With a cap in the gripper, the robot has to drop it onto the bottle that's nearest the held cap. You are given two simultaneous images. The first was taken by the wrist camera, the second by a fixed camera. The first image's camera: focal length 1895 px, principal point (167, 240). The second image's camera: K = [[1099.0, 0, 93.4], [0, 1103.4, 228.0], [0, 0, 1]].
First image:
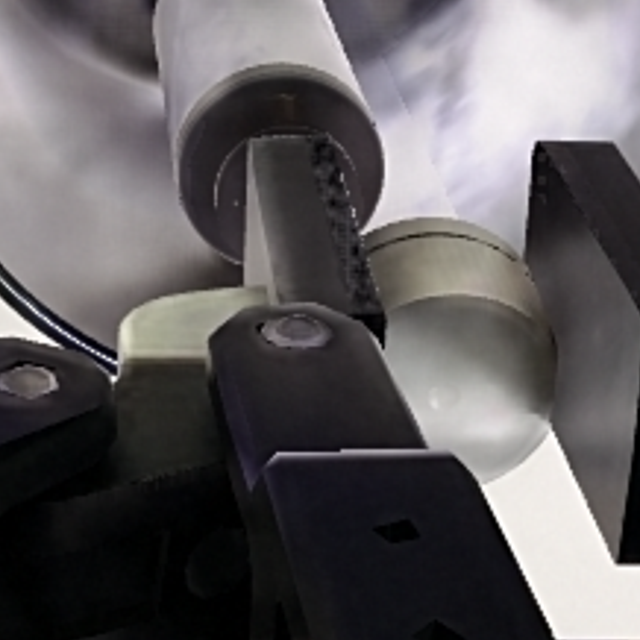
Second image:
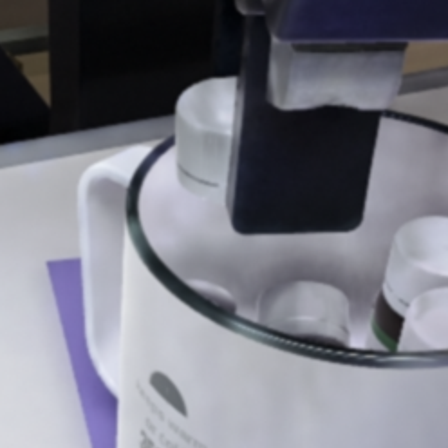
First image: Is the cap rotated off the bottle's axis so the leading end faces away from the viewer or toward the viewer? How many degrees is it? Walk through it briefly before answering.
Leading end at (420, 317)
10 mm back along its center line: (438, 376)
If it were straight, that would be at (440, 368)
The difference has a component of 7.2 px away from the viewer
At about 9.91 px/mm, that's 7.2 / 9.91 = 0.7 mm
Its tail end leans asin(0.7 / 10) = 4° that way, so its leading end points toward the viewer
Answer: toward, 4°

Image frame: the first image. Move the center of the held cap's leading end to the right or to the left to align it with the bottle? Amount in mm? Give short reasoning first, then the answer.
Leading end at (420, 317), bottle at (290, 208)
Gap along the axis ≈ 35.3 mm
Pushed straight on, it lands at (364, 173)
Its miss has a component of 81.1 px to the right
Scale that way ≈ 9.15 px/mm
Offset = 81.1 / 9.15 = 8.9 mm
Answer: left, 8.9 mm

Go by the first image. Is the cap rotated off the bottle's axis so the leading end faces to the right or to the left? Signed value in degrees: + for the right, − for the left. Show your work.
Leading end at (420, 317)
10 mm back along its center line: (438, 376)
If it were straight, that would be at (440, 368)
The difference has a component of 4.0 px to the left
At about 11.48 px/mm, that's 4.0 / 11.48 = 0.3 mm
Its tail end leans asin(0.3 / 10) = 2° that way, so its leading end points to the right
Answer: +2

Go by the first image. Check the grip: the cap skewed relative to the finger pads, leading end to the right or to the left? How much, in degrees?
0°

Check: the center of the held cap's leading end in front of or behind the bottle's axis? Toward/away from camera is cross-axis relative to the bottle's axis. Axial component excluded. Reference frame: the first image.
in front

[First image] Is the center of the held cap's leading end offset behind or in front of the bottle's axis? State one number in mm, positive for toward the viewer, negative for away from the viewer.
+1.3
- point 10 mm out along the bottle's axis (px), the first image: (301, 246)
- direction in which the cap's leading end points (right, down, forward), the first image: [-0.04, -0.48, 0.87]
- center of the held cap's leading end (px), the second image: (238, 171)
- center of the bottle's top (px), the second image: (195, 304)
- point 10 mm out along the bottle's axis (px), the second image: (198, 263)
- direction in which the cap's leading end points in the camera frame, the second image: [0.07, 0.82, 0.56]
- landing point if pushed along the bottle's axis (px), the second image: (222, 330)
